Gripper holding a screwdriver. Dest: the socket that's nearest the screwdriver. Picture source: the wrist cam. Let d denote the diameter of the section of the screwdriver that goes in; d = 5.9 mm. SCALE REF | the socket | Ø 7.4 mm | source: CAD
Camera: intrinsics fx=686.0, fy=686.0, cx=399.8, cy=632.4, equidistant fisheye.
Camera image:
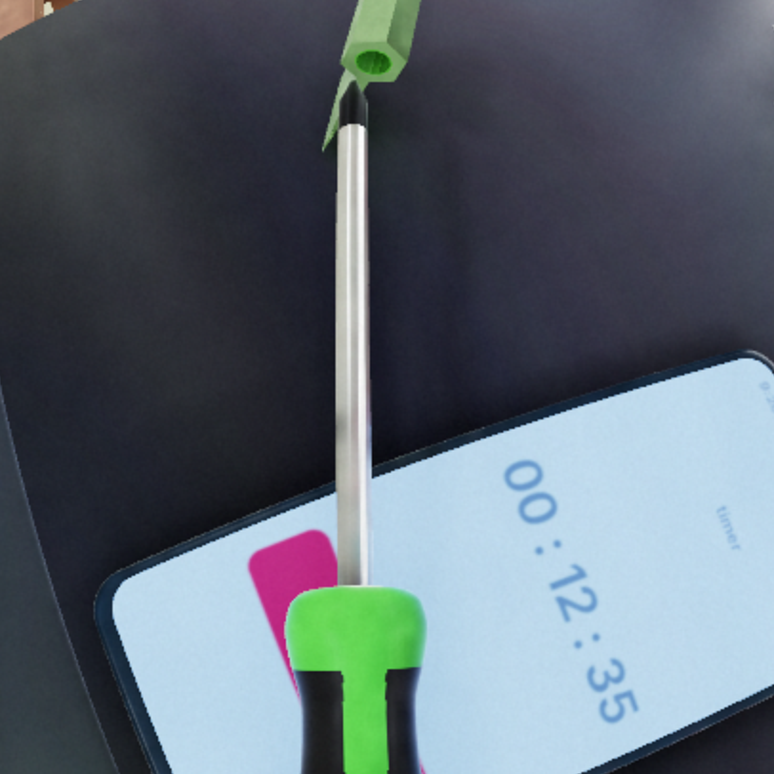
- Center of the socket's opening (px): [373, 62]
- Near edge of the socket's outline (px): [376, 51]
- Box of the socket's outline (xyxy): [356, 51, 390, 73]
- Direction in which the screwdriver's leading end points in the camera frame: [-0.02, -1.00, 0.01]
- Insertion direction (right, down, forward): [0.12, -0.99, 0.02]
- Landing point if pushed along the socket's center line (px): [359, 61]

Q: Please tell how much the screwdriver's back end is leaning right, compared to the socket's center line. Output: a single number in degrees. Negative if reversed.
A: 8

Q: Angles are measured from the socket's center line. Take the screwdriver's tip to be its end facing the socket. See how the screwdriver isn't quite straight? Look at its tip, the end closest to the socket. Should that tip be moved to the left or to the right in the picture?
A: Right
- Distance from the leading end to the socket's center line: 3 mm
